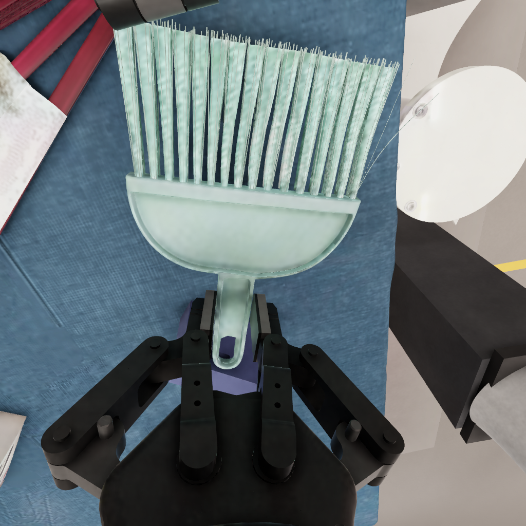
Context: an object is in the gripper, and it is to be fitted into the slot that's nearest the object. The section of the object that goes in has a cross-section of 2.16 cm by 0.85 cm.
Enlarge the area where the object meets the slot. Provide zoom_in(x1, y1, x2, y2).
zoom_in(170, 280, 320, 430)
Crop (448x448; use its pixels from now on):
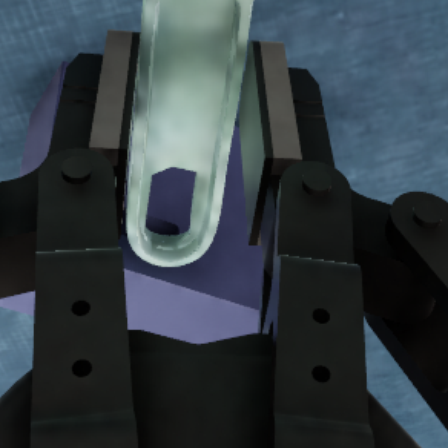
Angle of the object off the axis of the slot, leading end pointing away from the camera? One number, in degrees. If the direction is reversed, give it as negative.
9
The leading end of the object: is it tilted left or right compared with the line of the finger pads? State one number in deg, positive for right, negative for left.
1
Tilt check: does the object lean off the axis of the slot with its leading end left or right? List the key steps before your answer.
Leading end at (167,255)
50 mm back along its center line: (184,90)
If it were straight, that would be at (273,112)
The difference has a component of 83.9 px left
At about 4.59 px/mm, that's 83.9 / 4.59 = 18.3 mm
Its rear end leans asin(18.3 / 50) = 21° that way, so its leading end points right
Answer: right
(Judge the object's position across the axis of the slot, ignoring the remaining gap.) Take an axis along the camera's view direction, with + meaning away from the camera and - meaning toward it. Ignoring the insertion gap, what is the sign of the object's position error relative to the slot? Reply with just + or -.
-
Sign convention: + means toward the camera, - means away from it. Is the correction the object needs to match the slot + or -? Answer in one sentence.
The correction is -.
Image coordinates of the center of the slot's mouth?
(140,226)
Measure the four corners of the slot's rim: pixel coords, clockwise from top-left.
(100,199), (179,225), (179,253), (97,227)
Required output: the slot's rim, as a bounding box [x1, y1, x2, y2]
[97, 199, 179, 253]
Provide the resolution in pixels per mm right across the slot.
4.1
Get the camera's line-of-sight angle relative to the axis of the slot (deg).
49°
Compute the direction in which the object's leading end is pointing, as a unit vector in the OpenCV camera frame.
[-0.13, 0.87, 0.48]
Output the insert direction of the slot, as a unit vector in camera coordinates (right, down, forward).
[-0.51, 0.76, 0.40]
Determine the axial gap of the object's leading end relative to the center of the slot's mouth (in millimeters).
2.0 mm
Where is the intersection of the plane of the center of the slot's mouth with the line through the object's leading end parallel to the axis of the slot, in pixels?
(163,260)
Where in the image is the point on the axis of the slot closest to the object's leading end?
(143,221)
